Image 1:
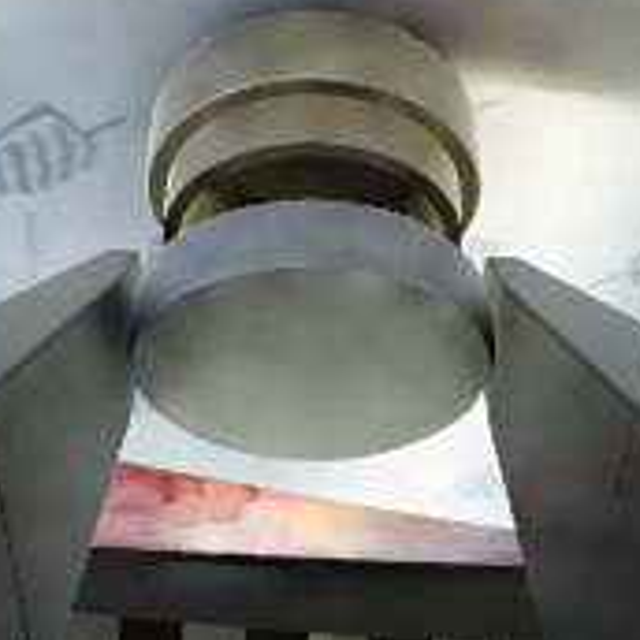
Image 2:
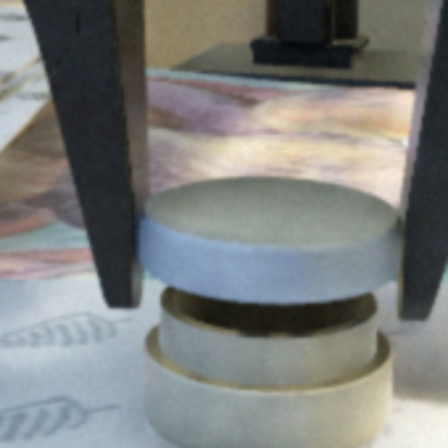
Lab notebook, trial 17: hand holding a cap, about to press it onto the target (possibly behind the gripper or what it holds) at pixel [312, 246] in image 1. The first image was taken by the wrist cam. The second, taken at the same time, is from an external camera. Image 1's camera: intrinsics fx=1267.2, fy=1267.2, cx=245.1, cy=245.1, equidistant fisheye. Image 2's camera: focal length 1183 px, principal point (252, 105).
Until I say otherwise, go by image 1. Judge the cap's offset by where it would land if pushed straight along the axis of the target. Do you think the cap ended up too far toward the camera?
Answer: No
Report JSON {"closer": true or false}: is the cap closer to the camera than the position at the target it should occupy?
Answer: {"closer": false}
